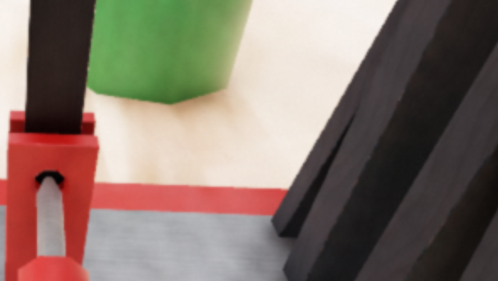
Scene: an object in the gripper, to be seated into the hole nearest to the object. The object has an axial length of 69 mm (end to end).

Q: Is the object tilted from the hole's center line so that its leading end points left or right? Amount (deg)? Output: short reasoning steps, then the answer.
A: Leading end at (48, 180)
30 mm back along its center line: (52, 268)
If it were straight, that would be at (50, 267)
The difference has a component of 1.3 px right
At about 4.85 px/mm, that's 1.3 / 4.85 = 0.3 mm
Its back end leans asin(0.3 / 30) = 1° that way, so its leading end points left
=> 1° left
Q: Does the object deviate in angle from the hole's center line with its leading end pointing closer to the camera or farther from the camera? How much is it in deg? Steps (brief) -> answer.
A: If it were straight, the object would be seen about 37° from end-on
It's seen about 38° from end-on
Its back end leans 38 - 37 = 1° farther from the camera, so its leading end points closer to the camera
=> 1° closer
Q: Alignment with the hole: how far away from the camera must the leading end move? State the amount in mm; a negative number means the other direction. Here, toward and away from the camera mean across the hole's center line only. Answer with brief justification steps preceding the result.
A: Leading end at (48, 180), hole at (49, 184)
Gap along the axis ≈ 1.6 mm
Pushed straight in, it lands at (48, 176)
Its miss has a component of 8.3 px closer to the camera
Scale that way ≈ 3.2 px/mm
Offset = 8.3 / 3.2 = 2.6 mm
=> 2.6
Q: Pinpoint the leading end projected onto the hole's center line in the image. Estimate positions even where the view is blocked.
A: (50, 188)
